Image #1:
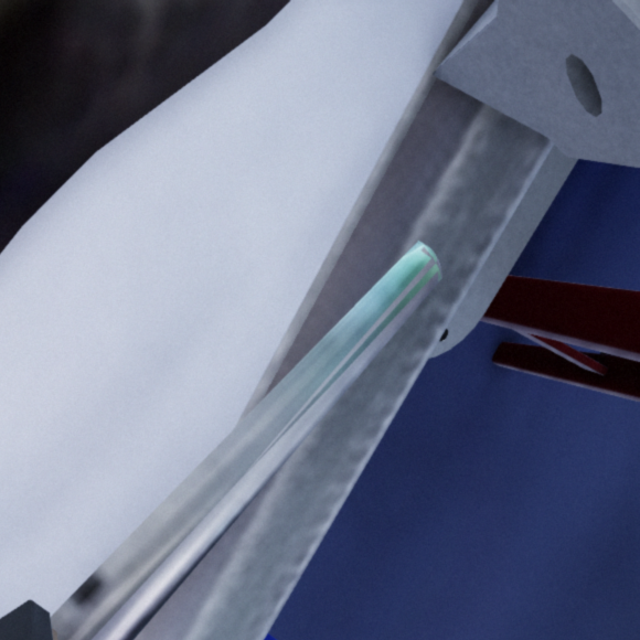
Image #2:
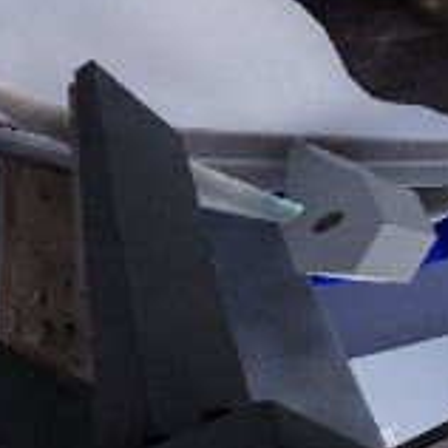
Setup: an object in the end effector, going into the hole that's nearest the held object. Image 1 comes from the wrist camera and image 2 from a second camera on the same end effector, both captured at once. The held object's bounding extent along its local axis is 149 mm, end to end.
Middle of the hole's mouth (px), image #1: (584, 86)
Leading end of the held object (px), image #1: (433, 256)
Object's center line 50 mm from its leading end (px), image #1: (186, 527)
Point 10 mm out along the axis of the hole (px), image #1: (531, 145)
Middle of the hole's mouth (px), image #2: (328, 222)
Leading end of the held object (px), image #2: (291, 214)
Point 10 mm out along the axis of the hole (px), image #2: (312, 218)
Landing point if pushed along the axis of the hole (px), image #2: (342, 227)
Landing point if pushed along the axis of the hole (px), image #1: (599, 68)

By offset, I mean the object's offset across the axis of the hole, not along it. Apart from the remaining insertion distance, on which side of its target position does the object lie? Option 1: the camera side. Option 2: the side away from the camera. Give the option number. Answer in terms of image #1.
1

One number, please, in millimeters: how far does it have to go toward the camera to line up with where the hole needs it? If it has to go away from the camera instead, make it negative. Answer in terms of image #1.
-4.8 mm

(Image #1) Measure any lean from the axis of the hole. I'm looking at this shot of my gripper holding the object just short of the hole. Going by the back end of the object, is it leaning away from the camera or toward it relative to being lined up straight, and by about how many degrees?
Toward the camera, 2°

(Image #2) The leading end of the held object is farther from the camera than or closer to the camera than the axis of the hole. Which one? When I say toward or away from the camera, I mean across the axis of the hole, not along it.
Closer

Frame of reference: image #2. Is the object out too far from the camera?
No

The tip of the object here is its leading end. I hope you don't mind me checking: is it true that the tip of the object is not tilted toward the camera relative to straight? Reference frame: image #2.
Yes

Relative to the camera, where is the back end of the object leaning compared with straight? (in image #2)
Toward the camera

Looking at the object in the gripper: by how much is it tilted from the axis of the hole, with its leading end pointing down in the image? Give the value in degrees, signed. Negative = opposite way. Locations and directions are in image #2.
1

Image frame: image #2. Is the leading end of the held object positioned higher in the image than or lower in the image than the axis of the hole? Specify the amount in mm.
Lower, 0.5 mm
